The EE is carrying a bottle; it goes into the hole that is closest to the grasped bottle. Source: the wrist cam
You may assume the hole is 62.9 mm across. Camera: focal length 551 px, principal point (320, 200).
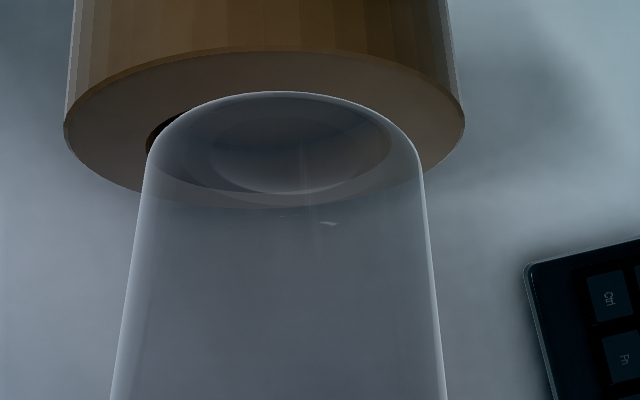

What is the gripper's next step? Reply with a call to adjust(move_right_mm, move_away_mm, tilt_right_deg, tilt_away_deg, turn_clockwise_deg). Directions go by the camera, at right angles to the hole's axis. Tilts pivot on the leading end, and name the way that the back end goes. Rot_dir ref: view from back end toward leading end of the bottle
adjust(-3.6, 13.3, 3, 8, 0)
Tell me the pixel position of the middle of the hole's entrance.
(271, 154)
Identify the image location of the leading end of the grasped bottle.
(286, 160)
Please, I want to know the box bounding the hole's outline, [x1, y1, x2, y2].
[145, 97, 392, 192]
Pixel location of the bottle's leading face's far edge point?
(286, 211)
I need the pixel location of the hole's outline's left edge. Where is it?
(148, 158)
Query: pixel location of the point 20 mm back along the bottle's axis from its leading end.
(284, 239)
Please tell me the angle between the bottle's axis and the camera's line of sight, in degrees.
60 deg
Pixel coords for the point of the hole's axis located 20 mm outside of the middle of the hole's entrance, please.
(273, 228)
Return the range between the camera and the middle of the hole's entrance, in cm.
14.5 cm
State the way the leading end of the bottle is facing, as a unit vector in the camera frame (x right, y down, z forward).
[-0.01, -0.90, 0.44]
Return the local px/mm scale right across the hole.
3.8
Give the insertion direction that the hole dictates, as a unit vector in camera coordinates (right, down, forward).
[-0.06, -0.95, 0.30]
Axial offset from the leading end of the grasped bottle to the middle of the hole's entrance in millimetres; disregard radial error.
7.1 mm
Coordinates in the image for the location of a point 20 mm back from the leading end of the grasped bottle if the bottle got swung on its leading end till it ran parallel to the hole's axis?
(289, 243)
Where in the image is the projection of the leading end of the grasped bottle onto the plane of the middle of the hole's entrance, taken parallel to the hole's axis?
(285, 133)
